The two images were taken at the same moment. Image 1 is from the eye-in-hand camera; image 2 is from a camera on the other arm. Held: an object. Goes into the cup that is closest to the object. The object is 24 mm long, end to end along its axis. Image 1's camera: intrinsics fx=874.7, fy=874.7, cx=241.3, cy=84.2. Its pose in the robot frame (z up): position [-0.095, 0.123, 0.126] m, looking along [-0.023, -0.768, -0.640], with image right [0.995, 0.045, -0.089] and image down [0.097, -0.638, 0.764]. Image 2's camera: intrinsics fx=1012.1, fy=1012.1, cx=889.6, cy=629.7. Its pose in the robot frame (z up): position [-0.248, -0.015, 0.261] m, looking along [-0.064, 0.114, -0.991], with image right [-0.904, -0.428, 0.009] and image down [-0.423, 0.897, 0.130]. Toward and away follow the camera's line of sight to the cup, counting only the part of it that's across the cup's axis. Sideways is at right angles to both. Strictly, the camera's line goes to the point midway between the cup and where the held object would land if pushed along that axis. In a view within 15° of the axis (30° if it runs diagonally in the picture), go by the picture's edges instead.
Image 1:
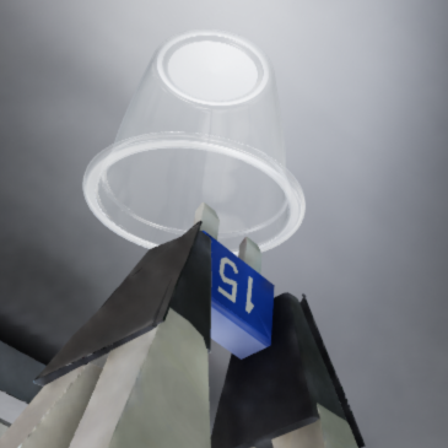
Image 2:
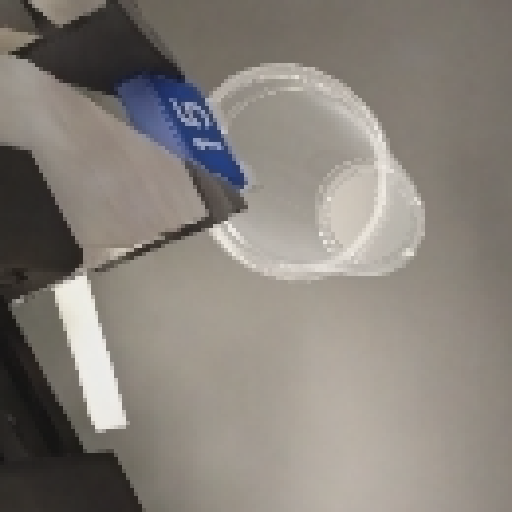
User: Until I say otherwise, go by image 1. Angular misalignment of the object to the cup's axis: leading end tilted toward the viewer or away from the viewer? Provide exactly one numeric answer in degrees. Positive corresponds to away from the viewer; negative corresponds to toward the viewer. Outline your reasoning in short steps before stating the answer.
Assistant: If it were straight, the object would be seen about 59° from end-on
It's seen about 48° from end-on
Its tail end leans 59 - 48 = 11° toward the viewer, so its leading end points away from the viewer
So: +11
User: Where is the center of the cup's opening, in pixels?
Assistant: (193, 205)
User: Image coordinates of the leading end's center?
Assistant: (230, 224)
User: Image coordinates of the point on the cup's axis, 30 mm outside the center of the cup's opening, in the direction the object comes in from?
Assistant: (171, 353)
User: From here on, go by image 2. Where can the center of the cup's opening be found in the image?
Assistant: (287, 172)
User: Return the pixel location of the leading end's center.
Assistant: (243, 150)
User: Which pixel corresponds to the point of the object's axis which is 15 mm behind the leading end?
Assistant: (190, 139)
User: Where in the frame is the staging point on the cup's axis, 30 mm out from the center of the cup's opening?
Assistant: (191, 119)
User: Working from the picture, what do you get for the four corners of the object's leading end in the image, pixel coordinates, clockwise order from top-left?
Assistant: (220, 111), (225, 108), (266, 188), (261, 190)
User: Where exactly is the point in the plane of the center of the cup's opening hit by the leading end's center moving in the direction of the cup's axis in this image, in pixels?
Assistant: (253, 155)
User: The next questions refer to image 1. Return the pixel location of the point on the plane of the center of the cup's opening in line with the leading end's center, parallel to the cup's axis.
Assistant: (232, 209)
